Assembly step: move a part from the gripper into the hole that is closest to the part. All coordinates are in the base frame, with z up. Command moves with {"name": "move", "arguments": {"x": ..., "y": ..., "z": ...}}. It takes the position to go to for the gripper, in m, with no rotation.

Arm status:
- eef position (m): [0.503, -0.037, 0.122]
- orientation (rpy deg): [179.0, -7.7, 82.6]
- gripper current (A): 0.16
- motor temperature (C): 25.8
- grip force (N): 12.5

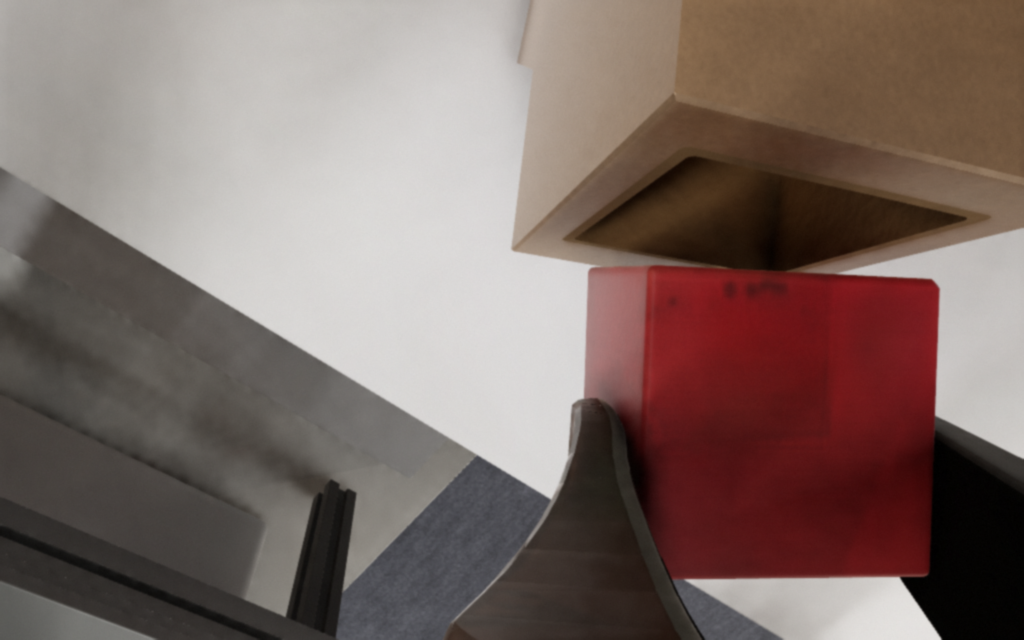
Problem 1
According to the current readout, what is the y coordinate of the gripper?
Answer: -0.037 m
